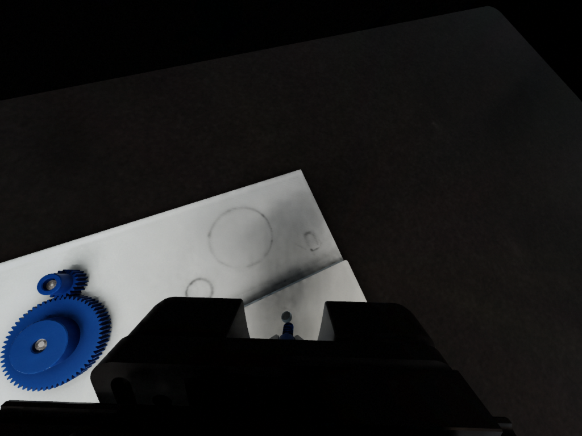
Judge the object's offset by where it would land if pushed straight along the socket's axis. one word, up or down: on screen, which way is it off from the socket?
down
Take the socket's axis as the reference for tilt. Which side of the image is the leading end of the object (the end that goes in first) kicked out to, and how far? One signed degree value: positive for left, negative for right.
-12°
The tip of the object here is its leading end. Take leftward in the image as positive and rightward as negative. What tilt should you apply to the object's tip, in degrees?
12°
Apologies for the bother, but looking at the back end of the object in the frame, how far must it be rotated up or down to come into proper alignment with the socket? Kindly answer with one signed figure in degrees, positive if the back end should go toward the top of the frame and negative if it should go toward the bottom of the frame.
+20°
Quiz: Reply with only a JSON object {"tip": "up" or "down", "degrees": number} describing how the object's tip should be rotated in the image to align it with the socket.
{"tip": "down", "degrees": 20}
